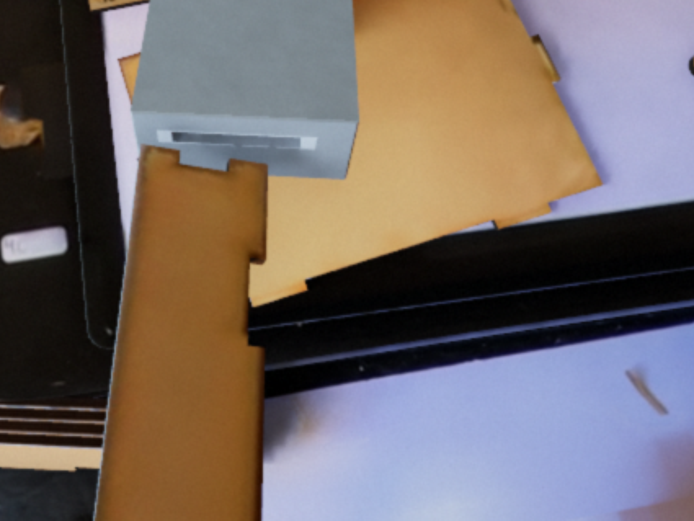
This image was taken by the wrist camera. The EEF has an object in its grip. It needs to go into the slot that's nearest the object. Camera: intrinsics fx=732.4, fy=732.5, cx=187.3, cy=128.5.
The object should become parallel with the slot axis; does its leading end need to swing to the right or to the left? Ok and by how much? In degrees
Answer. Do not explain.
1° right

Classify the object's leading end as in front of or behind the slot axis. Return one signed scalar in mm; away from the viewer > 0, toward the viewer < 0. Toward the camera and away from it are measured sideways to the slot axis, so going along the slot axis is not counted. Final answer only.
-1

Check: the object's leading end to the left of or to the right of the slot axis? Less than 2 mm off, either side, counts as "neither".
Left

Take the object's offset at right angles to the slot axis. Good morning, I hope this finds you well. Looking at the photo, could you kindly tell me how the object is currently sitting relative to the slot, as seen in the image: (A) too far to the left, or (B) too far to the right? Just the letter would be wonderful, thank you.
A

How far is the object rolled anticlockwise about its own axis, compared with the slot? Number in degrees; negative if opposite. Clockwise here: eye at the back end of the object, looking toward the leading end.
-14

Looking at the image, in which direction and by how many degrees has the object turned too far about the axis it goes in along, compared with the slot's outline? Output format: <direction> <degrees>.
clockwise 14

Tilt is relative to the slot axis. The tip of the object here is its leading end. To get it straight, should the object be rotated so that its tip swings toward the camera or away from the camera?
Away from the camera

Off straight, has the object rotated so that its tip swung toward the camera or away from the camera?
Toward the camera

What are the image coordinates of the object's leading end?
(203, 157)

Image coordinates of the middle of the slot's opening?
(236, 139)

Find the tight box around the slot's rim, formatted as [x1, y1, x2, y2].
[171, 131, 301, 147]

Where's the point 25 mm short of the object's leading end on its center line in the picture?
(195, 278)

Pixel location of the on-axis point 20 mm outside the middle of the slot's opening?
(230, 227)

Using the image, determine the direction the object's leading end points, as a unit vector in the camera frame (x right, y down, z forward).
[0.07, -0.85, 0.53]

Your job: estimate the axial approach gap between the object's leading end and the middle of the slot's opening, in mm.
5

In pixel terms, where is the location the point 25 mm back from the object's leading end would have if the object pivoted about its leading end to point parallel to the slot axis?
(192, 273)

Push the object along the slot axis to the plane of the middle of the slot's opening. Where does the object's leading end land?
(205, 135)
